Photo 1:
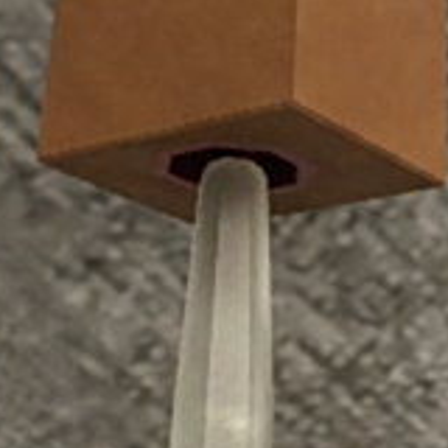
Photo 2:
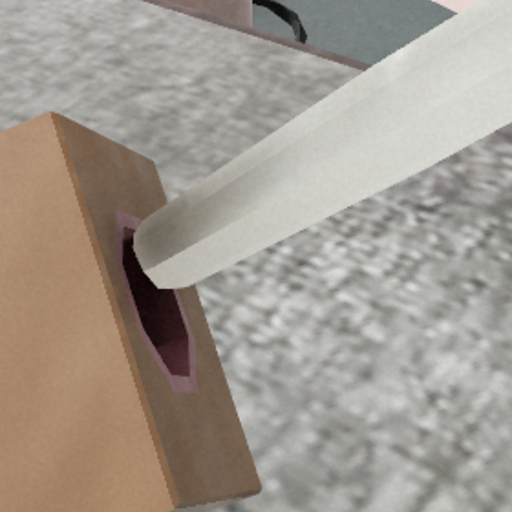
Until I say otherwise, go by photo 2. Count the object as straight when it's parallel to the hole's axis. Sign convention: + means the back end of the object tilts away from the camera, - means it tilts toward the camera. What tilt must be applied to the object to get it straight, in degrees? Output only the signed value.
+6
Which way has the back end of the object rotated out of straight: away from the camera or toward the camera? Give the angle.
Toward the camera, 6°
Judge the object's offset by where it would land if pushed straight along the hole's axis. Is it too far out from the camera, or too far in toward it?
Too far in toward the camera, 3 mm.
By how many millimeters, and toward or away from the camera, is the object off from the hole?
3 mm toward the camera.
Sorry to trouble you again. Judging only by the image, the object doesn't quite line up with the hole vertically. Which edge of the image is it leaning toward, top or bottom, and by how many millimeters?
Top, 4 mm
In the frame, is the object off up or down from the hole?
up
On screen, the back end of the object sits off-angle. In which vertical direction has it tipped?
Up
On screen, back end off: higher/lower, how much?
Higher, 9°
